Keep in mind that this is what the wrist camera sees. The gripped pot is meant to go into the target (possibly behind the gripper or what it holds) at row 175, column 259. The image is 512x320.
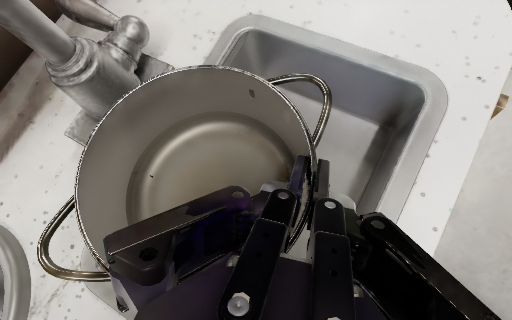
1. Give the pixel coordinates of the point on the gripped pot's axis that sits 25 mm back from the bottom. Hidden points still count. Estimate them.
(208,186)
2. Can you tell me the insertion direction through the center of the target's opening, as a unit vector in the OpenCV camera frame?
[0.17, 0.31, 0.93]
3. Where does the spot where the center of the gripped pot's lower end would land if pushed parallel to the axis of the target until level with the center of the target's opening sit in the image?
(218,197)
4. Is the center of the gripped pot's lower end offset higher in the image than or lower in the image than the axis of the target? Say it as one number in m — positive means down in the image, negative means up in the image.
0.0147
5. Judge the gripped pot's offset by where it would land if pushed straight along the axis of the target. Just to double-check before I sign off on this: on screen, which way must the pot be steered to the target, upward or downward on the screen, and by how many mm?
Upward, 14.7 mm
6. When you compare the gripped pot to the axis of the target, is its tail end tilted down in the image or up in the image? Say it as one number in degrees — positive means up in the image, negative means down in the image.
2
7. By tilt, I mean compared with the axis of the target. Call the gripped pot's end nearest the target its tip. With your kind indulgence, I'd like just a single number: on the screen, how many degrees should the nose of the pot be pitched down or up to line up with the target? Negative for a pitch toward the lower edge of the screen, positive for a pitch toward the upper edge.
+2°
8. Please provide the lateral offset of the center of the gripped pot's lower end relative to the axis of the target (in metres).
0.0333
